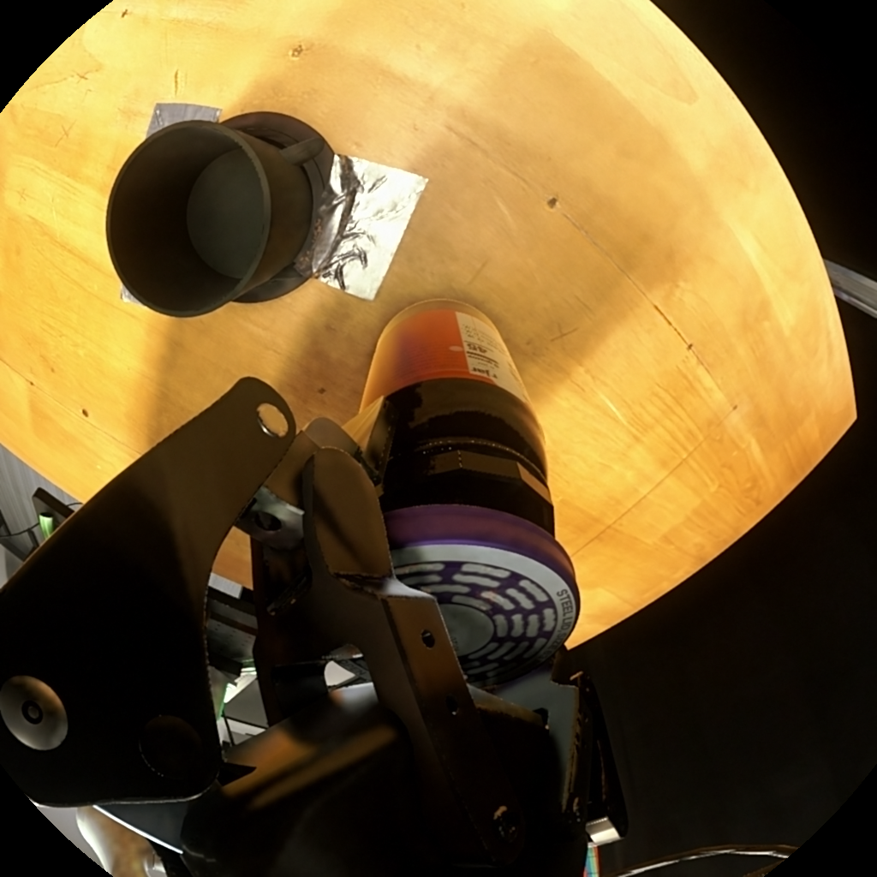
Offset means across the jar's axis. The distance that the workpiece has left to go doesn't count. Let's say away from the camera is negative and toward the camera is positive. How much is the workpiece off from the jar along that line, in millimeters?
+4.1 mm

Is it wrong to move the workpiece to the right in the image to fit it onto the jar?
No

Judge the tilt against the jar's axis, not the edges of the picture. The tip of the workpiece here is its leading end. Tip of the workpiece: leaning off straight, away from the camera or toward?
Away

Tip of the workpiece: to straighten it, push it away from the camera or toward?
Toward
